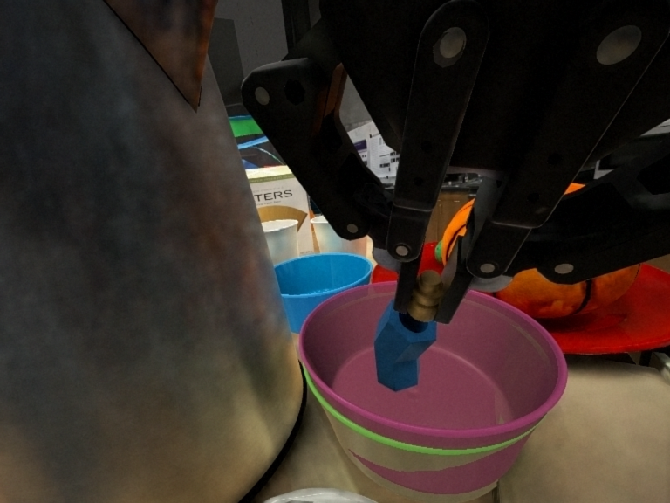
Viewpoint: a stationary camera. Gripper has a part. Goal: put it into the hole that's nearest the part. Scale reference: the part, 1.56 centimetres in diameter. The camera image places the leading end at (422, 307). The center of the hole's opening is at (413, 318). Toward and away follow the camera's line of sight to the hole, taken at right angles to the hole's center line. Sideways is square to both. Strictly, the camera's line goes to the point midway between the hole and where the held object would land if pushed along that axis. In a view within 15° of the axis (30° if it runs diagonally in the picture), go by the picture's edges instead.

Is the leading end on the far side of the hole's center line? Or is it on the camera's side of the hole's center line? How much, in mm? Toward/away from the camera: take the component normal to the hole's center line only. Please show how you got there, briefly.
Leading end at (422, 307), hole at (413, 318)
Gap along the axis ≈ 14.3 mm
Pushed straight in, it lands at (411, 322)
Its miss has a component of 4.6 px towards the camera
Scale that way ≈ 1.46 px/mm
Offset = 4.6 / 1.46 = 3.2 mm
=> 3.2 mm to the camera's side
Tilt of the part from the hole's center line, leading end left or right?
right
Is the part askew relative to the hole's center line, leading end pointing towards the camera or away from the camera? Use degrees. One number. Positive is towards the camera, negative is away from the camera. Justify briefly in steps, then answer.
Leading end at (422, 307)
20 mm back along its center line: (429, 283)
If it were straight, that would be at (441, 283)
The difference has a component of 5.7 px towards the camera
At about 1.56 px/mm, that's 5.7 / 1.56 = 3.7 mm
Its tail end leans asin(3.7 / 20) = 11° that way, so its leading end points away from the camera
=> -11
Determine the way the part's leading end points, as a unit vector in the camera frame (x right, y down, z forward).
[0.09, 0.69, 0.72]
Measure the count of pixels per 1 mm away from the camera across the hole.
1.4
